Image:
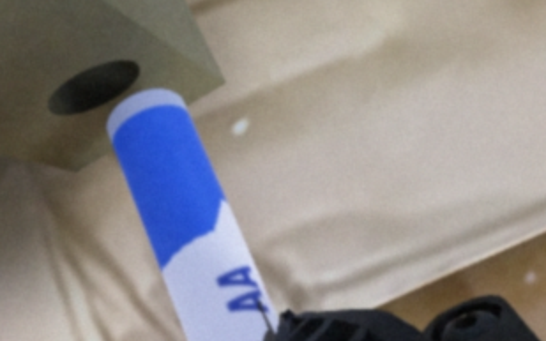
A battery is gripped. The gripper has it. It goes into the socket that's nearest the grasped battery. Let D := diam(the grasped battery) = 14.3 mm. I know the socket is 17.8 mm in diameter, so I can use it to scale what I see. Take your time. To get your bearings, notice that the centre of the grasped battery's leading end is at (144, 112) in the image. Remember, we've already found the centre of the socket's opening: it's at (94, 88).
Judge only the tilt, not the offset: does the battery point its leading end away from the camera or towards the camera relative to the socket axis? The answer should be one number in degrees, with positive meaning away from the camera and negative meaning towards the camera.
15
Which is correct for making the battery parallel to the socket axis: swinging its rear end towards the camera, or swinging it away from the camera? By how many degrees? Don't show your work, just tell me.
Away, 15 degrees
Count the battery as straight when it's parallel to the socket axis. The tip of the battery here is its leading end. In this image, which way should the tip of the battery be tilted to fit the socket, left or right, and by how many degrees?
Left, 3 degrees
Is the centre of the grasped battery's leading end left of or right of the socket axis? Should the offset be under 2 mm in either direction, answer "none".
Right
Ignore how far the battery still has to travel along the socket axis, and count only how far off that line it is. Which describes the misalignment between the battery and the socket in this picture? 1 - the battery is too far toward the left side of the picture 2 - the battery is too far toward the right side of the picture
2
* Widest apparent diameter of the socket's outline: 100 px
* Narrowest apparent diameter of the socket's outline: 38 px
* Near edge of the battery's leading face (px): (134, 90)
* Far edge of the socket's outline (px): (102, 104)
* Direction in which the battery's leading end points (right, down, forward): [-0.33, -0.85, 0.42]
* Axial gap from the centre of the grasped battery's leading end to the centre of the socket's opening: 8 mm
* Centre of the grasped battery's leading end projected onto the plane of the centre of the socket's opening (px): (125, 74)
